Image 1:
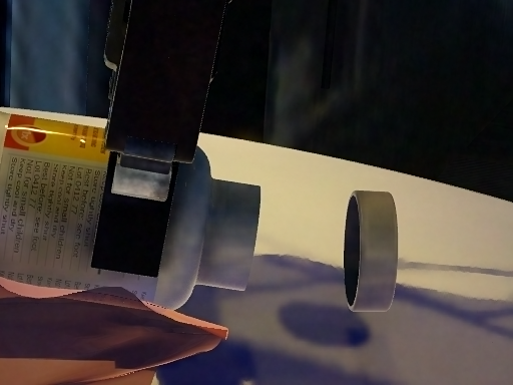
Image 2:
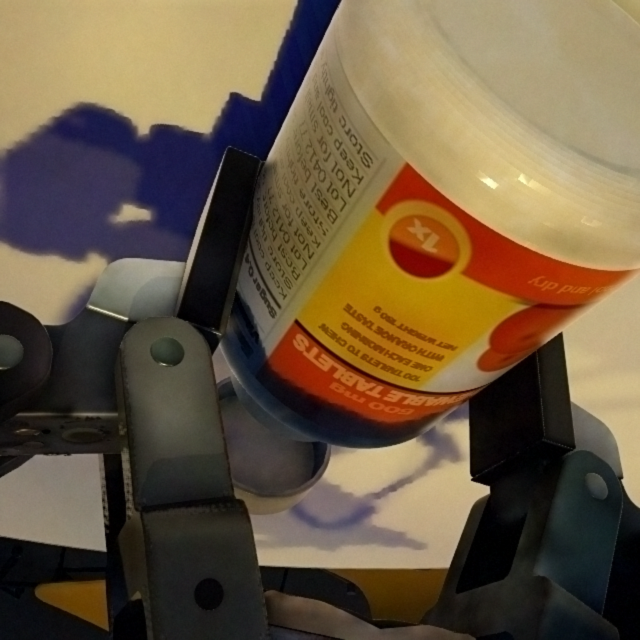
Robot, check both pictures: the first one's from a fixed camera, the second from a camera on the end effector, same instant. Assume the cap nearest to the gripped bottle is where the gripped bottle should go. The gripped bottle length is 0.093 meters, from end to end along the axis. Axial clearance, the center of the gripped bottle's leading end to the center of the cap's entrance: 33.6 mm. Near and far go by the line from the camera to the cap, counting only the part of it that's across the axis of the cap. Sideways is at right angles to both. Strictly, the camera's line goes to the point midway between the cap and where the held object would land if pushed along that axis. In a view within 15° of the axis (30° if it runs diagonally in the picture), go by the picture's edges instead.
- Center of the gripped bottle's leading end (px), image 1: (251, 238)
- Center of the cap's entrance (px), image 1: (351, 250)
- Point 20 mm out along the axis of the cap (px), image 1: (291, 249)
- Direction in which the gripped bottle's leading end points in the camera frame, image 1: [0.98, 0.15, 0.08]
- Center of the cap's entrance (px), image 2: (266, 430)
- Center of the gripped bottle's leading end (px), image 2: (299, 372)
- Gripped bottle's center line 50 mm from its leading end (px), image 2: (403, 246)
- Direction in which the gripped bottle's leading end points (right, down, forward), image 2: [-0.39, 0.51, 0.76]
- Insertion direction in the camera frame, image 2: [-0.37, 0.62, 0.70]
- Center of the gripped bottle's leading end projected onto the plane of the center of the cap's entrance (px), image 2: (257, 441)
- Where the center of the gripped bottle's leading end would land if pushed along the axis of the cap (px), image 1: (353, 240)
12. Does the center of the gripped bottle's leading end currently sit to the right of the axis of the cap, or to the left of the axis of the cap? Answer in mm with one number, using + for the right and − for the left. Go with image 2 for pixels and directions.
-0.5
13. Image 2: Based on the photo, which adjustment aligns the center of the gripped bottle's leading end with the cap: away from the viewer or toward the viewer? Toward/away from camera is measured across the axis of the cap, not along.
Away
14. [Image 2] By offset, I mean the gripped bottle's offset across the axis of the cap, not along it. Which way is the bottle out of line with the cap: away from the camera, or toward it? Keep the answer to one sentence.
It is out of line toward the camera.
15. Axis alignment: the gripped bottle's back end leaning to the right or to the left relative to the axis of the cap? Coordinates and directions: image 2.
Right
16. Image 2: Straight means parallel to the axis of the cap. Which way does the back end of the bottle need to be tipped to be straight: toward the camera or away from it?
The back end needs to be tipped away from the camera.
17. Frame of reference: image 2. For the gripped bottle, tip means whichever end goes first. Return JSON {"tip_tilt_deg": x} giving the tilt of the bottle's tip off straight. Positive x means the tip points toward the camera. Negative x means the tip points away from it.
{"tip_tilt_deg": -6}
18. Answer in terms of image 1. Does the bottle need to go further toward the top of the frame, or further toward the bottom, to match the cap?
Further toward the bottom
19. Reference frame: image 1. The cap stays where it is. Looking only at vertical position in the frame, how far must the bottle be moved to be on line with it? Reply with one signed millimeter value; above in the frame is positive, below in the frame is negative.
-3.3 mm
